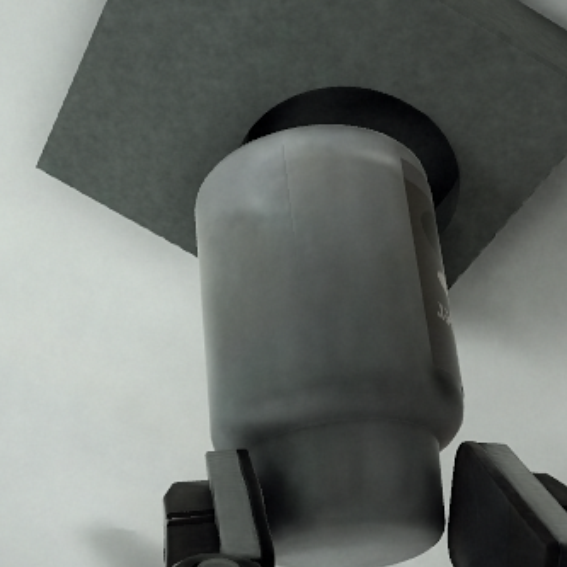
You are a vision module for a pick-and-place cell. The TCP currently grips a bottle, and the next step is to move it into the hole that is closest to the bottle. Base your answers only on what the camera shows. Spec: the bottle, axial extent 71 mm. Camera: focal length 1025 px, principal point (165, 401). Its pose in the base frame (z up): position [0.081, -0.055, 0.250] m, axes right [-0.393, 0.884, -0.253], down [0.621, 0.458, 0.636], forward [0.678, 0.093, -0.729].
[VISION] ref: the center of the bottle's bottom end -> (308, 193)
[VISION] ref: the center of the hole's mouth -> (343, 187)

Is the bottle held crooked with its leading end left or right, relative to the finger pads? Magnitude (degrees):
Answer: 0°

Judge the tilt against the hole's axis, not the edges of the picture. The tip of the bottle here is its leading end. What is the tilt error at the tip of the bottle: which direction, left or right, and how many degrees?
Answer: Left, 18°

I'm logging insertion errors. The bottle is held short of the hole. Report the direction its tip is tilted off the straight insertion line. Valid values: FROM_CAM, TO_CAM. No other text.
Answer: TO_CAM

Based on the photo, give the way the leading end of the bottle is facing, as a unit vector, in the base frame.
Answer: [-0.23, -0.39, -0.89]

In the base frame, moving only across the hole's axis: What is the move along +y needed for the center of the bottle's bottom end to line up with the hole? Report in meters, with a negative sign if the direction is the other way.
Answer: 0.007

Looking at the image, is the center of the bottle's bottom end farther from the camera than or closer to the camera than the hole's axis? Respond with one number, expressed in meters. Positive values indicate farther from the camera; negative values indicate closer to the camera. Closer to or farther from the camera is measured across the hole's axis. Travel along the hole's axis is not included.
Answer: -0.002

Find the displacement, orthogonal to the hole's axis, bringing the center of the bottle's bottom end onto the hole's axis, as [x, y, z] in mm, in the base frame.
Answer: [0.7, 6.6, 0.0]

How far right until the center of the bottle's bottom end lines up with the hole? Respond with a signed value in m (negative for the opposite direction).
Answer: 0.006

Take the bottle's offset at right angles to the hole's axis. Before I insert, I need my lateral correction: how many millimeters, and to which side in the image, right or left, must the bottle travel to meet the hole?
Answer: 6 mm, right
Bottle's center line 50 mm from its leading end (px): (337, 427)
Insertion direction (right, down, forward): [0.25, -0.64, 0.73]
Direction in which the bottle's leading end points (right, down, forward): [-0.03, -0.89, 0.46]
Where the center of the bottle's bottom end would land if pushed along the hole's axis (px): (316, 168)
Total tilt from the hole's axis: 27°
